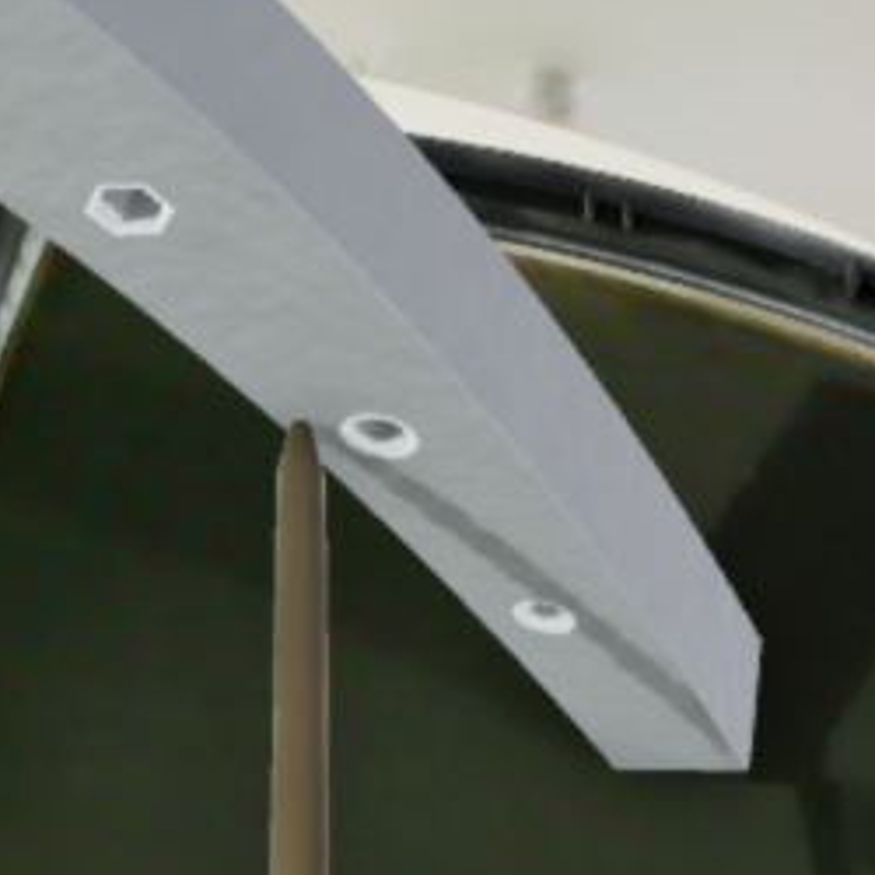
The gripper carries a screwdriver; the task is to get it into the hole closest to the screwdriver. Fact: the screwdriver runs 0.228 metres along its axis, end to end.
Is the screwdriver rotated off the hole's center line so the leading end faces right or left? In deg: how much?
9° left
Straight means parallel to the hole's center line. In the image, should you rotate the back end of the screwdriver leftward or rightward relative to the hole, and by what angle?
Leftward, 9°
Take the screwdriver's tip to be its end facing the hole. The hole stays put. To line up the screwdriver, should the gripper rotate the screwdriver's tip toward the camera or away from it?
Rotate the tip 10° toward the camera.
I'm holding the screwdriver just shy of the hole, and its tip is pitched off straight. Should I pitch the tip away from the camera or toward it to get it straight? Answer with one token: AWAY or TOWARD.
TOWARD
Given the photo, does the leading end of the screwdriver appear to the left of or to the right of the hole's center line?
left
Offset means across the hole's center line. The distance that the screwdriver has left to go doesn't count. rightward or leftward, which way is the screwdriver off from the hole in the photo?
leftward
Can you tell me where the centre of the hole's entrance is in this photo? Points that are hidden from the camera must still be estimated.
(379, 436)
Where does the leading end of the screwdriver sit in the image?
(300, 426)
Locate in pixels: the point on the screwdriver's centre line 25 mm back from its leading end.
(301, 573)
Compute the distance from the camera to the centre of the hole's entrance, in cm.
17.7 cm
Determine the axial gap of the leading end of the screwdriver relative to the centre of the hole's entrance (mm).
1.6
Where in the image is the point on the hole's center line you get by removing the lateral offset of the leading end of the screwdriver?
(377, 446)
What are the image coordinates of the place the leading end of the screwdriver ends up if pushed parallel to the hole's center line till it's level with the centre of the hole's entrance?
(302, 416)
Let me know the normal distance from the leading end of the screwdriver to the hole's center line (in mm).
9.4
